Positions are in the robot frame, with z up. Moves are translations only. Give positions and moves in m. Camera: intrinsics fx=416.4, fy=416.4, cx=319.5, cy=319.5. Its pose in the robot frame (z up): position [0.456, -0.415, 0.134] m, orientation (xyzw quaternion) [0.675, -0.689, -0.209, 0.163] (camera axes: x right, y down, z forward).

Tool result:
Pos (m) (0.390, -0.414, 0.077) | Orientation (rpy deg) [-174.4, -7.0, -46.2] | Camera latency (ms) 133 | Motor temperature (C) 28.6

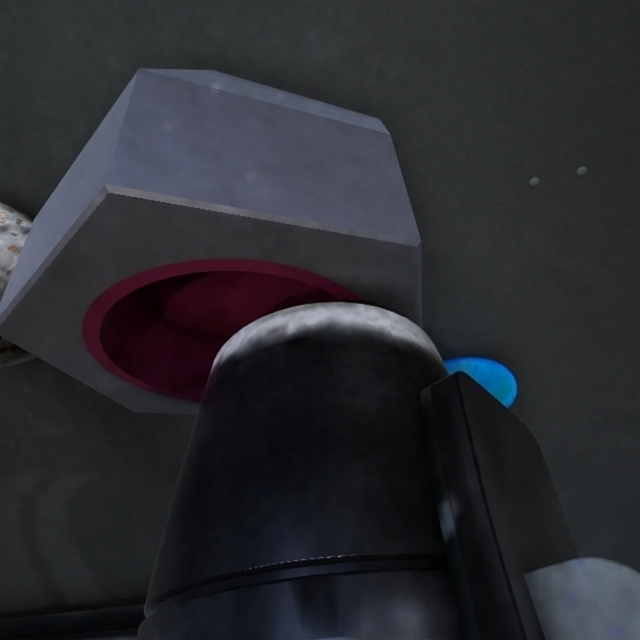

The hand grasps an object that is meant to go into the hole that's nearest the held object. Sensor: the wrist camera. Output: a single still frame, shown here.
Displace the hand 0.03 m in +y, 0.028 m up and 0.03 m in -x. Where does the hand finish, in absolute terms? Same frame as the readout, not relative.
(0.360, -0.384, 0.105)

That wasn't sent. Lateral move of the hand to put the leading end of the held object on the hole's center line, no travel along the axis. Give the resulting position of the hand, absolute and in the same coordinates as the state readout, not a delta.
(0.391, -0.395, 0.080)
